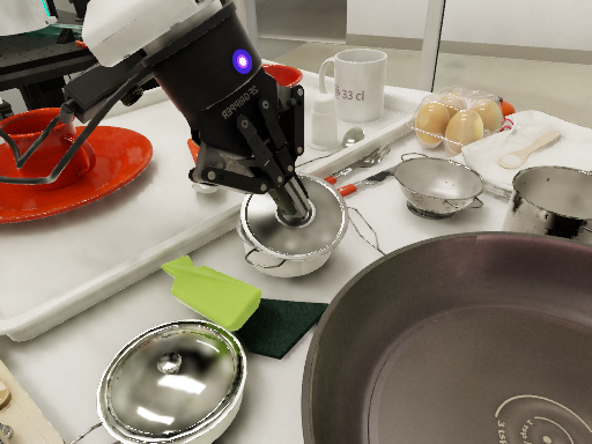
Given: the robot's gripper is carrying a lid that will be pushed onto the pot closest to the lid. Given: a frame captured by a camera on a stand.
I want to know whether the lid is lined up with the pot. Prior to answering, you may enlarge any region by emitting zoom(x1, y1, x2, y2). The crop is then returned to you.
zoom(150, 70, 380, 300)
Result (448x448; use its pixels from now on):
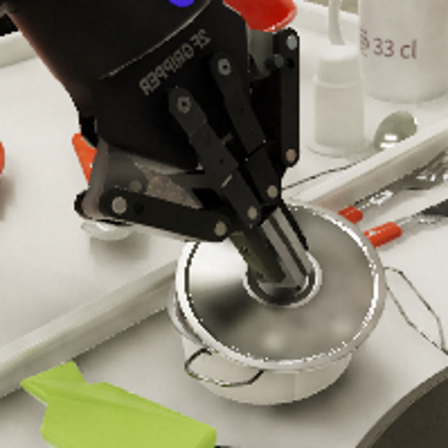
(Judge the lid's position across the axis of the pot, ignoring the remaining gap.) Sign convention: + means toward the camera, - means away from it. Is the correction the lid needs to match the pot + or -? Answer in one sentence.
The correction is -.
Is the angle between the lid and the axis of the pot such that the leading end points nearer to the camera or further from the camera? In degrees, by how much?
21° further
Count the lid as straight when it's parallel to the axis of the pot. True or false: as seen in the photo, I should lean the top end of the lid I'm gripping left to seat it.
True
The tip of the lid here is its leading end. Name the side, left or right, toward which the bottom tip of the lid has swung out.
left
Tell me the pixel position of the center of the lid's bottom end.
[281, 280]
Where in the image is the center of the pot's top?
[266, 293]
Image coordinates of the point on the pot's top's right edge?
[365, 288]
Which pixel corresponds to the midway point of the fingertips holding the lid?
[292, 277]
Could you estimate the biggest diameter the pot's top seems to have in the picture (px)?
199
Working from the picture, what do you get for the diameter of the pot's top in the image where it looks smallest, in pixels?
116
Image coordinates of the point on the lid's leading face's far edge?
[279, 200]
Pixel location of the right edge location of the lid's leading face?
[385, 279]
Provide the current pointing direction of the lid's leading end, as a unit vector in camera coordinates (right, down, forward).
[-0.06, 0.56, 0.82]
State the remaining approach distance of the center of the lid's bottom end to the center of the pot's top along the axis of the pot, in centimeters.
1.79 cm
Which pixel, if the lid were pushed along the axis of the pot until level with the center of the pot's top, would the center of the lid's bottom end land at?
[283, 311]
